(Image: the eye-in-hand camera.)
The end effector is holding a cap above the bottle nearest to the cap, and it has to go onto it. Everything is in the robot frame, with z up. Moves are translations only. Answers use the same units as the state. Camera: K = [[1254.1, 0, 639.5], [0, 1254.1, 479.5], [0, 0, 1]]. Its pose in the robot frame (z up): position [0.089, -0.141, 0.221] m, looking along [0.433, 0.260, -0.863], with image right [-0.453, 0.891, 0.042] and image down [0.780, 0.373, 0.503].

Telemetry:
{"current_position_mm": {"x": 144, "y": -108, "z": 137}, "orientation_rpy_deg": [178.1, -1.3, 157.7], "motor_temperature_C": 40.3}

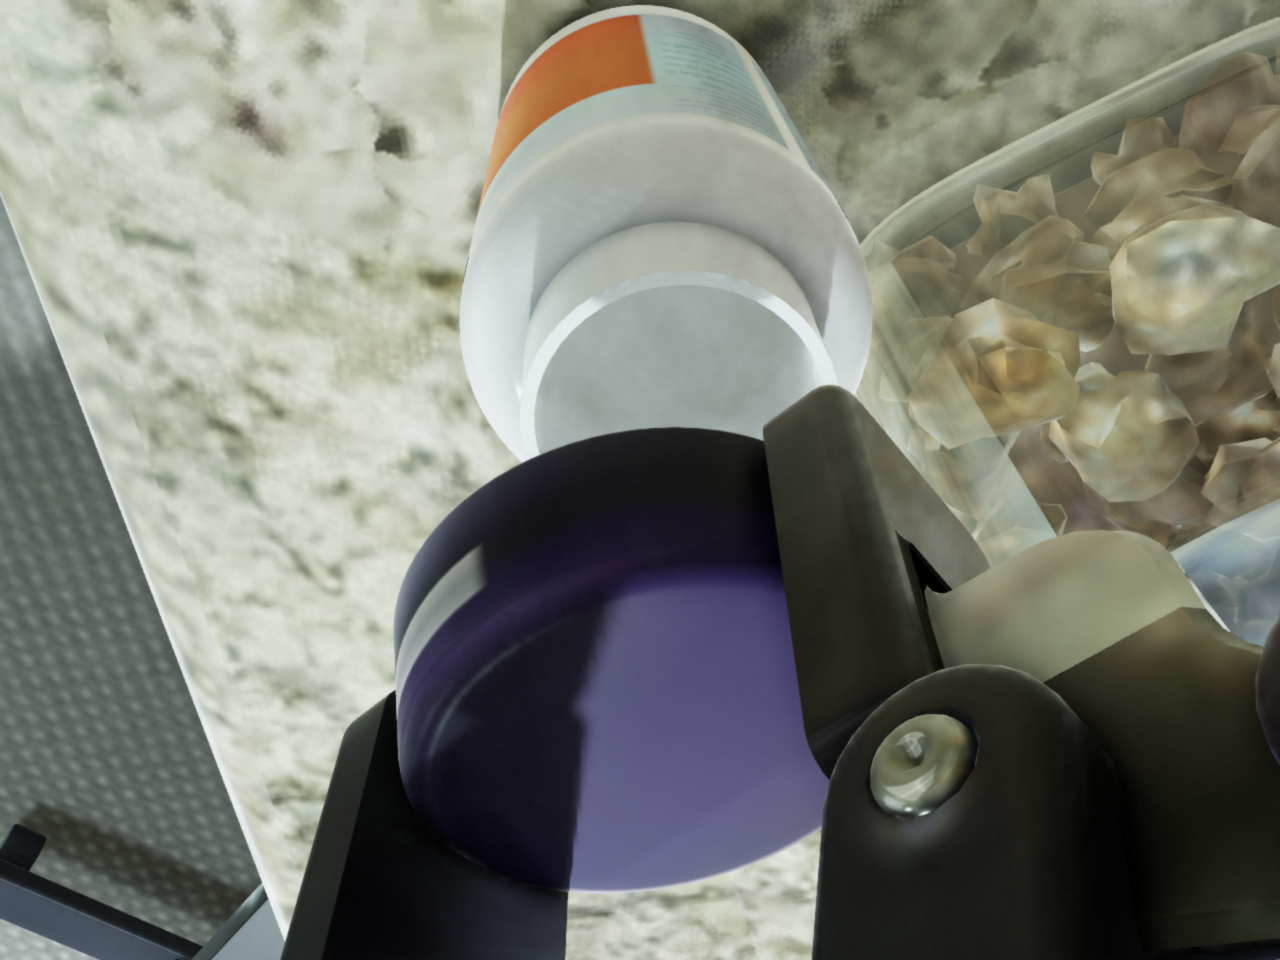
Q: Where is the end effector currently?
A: {"x": 144, "y": -108, "z": 137}

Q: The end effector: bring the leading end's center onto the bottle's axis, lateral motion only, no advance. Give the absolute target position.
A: {"x": 141, "y": -103, "z": 137}

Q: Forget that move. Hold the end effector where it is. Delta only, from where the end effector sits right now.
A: {"x": 0, "y": 0, "z": 0}
